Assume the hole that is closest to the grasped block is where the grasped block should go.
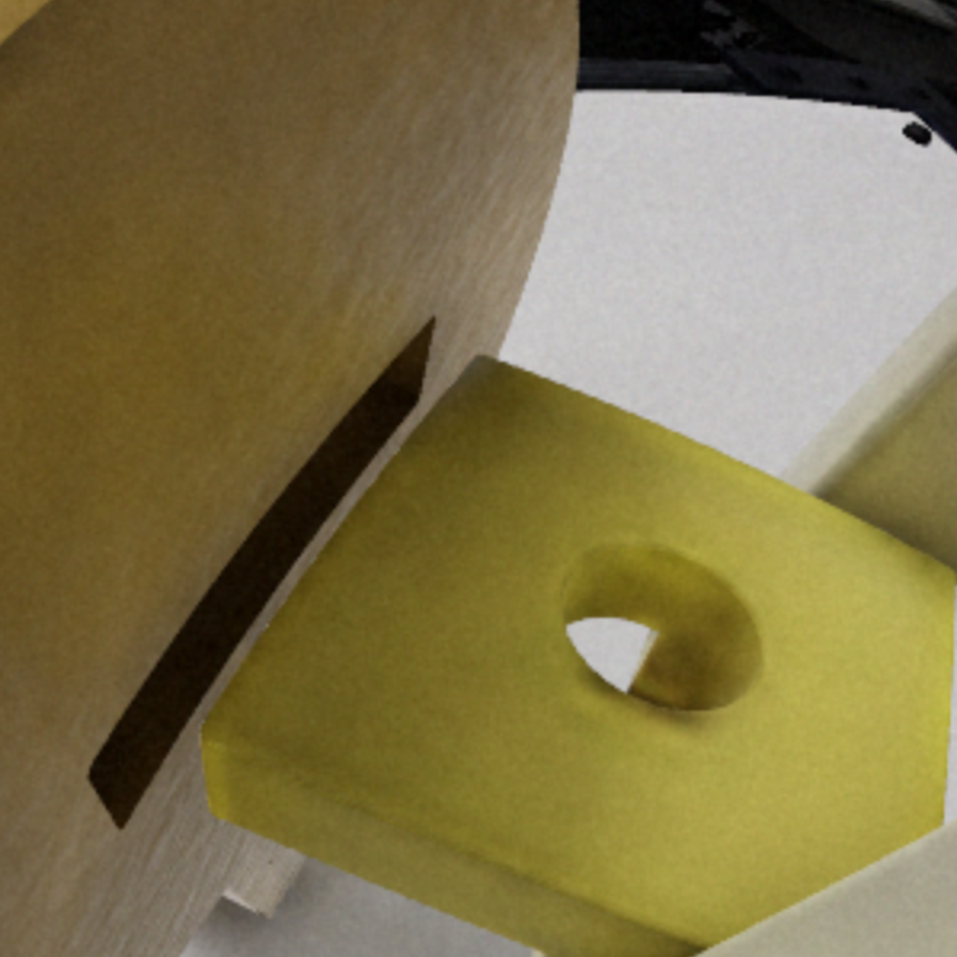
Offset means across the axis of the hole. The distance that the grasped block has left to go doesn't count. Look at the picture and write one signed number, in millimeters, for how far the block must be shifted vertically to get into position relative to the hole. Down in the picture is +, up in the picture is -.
+2.6 mm
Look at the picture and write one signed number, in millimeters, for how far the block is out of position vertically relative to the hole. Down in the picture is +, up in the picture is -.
-2.6 mm
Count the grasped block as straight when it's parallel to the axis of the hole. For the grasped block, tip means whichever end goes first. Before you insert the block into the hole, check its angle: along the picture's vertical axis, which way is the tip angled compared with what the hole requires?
Down
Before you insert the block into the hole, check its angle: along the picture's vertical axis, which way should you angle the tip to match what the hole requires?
Up
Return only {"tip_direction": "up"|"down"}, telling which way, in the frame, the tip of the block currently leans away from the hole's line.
{"tip_direction": "down"}
